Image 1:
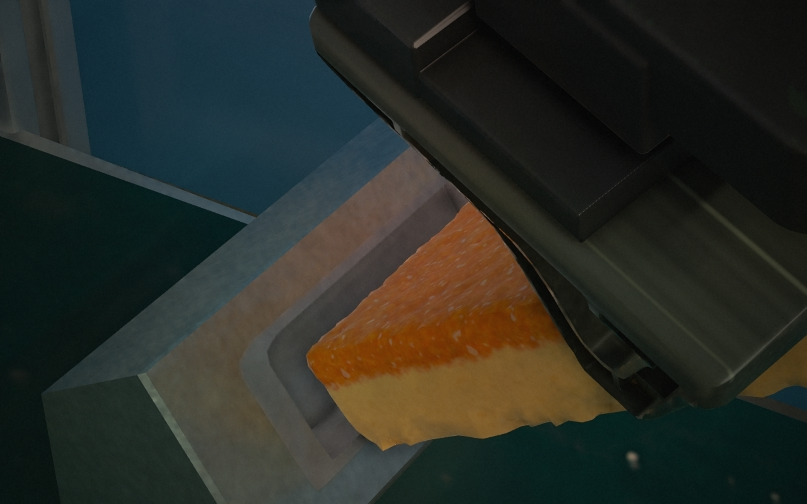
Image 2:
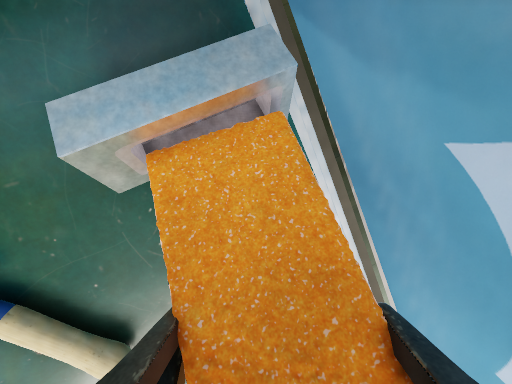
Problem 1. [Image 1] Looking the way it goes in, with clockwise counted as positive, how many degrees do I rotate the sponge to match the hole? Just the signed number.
+2
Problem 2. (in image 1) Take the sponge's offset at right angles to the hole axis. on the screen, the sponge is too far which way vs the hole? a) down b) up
a
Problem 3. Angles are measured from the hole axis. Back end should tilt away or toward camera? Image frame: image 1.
away
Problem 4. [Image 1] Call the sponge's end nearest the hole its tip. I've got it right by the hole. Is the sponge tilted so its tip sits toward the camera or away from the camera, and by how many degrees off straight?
Tip away from the camera, 8°
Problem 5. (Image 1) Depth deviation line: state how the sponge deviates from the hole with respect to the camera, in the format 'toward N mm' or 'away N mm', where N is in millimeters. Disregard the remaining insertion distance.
away 4.0 mm
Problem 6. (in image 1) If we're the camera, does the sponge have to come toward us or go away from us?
toward us
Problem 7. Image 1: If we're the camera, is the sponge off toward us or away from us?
away from us
